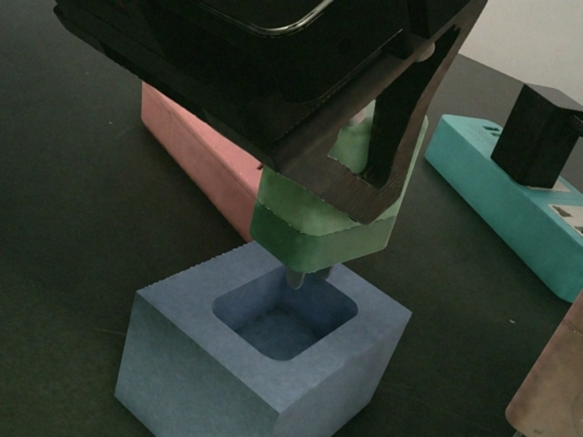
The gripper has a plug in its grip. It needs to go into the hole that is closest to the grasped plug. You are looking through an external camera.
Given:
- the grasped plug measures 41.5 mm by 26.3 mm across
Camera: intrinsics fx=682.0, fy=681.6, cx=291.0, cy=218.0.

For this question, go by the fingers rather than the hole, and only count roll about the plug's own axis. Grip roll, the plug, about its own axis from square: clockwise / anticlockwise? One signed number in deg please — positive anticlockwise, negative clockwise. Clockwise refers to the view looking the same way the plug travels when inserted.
-2

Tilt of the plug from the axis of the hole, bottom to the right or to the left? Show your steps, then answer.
Bottom at [306, 281]
50 mm back along its center line: [348, 137]
If it were straight, that would be at [357, 142]
The difference has a component of 10.8 px to the left
At about 3.57 px/mm, that's 10.8 / 3.57 = 3.0 mm
Its back end leans asin(3.0 / 50) = 3° that way, so its bottom points to the right
Answer: Right

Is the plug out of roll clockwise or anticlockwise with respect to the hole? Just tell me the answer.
Clockwise

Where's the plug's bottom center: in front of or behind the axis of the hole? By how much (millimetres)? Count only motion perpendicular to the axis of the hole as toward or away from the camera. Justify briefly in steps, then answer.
Bottom at [306, 281], hole at [288, 307]
Gap along the axis ≈ 6.0 mm
Pushed straight in, it lands at [301, 296]
Its miss has a component of 14.9 px away from the viewer
Scale that way ≈ 1.88 px/mm
Offset = 14.9 / 1.88 = 7.9 mm
Answer: Behind, 7.9 mm

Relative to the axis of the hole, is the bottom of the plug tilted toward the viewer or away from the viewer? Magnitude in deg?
Toward, 1°

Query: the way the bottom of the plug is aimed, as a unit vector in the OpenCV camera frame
[-0.22, 0.85, 0.47]
